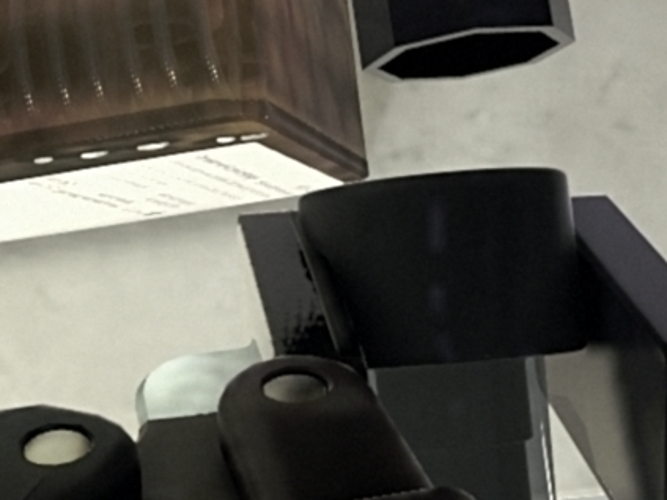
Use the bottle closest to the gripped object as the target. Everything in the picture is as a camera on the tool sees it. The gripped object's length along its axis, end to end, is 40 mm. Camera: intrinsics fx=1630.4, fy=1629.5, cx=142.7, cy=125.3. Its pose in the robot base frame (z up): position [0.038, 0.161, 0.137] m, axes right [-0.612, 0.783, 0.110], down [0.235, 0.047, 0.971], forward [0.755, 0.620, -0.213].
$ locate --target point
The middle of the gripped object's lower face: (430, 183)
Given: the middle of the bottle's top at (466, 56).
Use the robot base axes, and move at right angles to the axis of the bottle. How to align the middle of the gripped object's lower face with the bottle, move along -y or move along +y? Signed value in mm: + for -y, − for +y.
-4

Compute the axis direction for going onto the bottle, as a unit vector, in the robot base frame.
[0.00, 0.00, -1.00]

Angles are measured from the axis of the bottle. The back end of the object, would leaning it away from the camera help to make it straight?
No

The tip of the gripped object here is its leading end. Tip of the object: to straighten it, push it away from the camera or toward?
Away

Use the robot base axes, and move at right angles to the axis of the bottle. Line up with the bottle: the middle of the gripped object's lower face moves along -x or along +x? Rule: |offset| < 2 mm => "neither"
-x

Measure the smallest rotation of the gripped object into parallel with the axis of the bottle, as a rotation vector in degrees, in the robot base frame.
[2, -5, 0]

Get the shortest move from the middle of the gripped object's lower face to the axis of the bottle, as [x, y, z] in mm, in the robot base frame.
[-4.0, 3.5, 0.0]

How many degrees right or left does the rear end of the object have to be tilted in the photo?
2° right.

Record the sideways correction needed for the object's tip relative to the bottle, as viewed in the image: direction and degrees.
Left, 2°

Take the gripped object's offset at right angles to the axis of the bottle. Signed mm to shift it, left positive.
-5 mm

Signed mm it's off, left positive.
5 mm
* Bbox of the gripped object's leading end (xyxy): [297, 165, 567, 199]
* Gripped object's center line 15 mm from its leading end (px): (446, 338)
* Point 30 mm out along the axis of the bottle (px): (515, 361)
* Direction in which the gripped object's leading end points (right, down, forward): [-0.08, -0.99, 0.13]
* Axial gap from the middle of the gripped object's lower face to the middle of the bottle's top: 12 mm
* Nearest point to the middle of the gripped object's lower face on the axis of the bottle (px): (485, 175)
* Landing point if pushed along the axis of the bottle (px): (412, 64)
